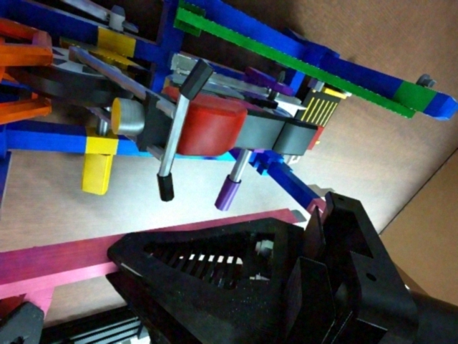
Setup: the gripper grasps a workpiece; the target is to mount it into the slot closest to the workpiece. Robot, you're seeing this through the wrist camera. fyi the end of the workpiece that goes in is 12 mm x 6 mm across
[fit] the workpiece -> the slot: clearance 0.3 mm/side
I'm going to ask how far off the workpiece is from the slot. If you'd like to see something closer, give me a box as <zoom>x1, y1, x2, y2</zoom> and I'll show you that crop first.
<zoom>260, 170, 360, 270</zoom>
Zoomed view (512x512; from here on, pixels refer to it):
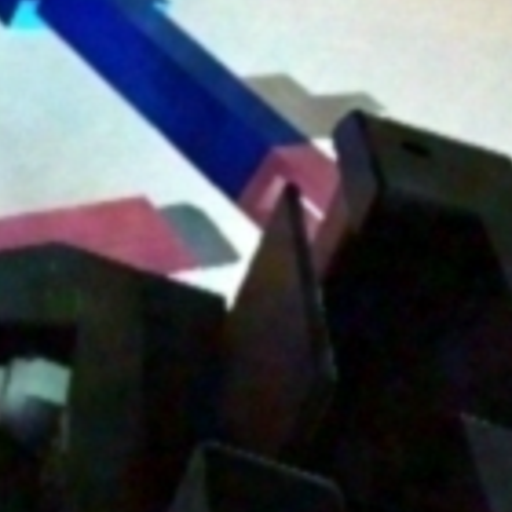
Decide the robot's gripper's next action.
Swing the workpiece's tail end 3° toward the viewer, pivoting on its leading end. Twist it 6° anticlockwise, as seen from its tail end. Shift the workpiece 10.3 mm toward the viewer. Then push it straight in.
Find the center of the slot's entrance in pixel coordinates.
(307, 228)
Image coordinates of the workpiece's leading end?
(218, 240)
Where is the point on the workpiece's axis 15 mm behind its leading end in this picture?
(150, 254)
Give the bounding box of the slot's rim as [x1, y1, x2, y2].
[258, 175, 361, 283]
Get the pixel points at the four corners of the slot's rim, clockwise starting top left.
(280, 175), (361, 250), (336, 283), (258, 208)
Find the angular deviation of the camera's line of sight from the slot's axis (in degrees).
34°
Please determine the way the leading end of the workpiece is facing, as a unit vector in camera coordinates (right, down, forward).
[0.83, -0.02, 0.56]
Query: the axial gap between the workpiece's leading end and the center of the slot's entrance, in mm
8.1 mm
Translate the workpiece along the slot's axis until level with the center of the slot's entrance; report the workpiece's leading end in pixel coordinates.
(250, 236)
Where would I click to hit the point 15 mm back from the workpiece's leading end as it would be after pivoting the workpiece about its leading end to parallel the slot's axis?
(153, 250)
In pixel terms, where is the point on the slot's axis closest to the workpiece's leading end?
(275, 233)
